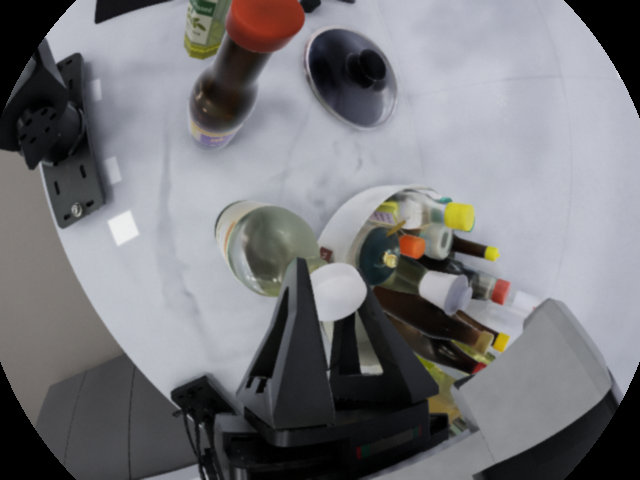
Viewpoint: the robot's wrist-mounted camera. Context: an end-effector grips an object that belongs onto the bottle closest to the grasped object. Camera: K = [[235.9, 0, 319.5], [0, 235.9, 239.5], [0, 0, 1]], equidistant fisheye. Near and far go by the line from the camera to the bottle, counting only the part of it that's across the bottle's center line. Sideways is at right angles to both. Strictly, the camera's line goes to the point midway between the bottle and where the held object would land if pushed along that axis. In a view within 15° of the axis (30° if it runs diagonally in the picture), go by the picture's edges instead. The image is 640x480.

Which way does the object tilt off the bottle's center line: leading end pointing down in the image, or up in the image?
Up
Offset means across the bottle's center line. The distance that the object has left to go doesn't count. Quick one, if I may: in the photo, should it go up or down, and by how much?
Down, 2.4 mm
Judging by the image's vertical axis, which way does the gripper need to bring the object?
Down
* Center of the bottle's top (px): (317, 282)
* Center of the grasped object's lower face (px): (330, 285)
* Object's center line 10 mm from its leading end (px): (336, 299)
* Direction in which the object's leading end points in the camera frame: [-0.26, -0.52, 0.81]
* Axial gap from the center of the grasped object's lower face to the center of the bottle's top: 12.4 mm
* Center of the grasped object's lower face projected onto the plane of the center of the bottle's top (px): (318, 278)
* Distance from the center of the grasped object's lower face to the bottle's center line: 2.6 mm
